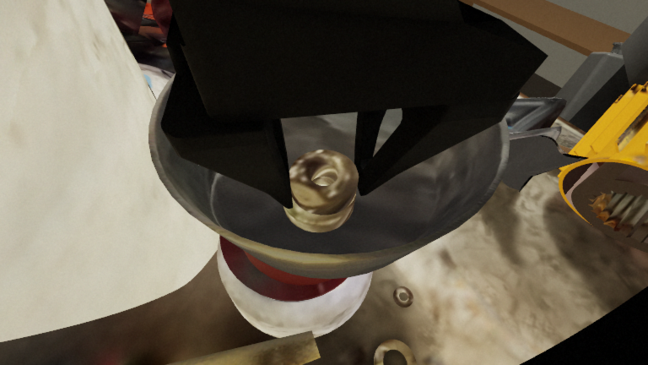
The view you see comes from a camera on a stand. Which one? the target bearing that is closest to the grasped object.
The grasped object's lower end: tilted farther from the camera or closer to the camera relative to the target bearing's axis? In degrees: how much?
Closer, 2 degrees
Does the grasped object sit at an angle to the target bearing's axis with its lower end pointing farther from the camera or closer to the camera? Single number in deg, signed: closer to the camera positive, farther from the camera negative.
2
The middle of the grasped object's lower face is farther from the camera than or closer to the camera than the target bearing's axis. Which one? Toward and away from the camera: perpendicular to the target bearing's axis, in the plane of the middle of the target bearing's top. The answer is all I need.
Closer
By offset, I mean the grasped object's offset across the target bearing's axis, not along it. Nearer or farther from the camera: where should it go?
farther
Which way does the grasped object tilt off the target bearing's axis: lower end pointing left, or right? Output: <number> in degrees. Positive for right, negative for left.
0
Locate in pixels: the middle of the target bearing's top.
(318, 190)
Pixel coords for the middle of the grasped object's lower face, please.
(323, 186)
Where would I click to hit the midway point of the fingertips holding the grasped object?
(325, 190)
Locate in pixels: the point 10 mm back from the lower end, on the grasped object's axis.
(323, 174)
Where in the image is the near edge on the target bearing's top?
(318, 223)
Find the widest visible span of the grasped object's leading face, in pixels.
66 px
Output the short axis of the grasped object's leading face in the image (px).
52 px
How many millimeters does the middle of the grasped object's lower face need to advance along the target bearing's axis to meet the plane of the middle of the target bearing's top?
6 mm
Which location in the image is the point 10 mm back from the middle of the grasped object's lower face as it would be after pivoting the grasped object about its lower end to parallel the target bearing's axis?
(323, 175)
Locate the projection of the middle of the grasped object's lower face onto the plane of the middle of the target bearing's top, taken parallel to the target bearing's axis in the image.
(323, 193)
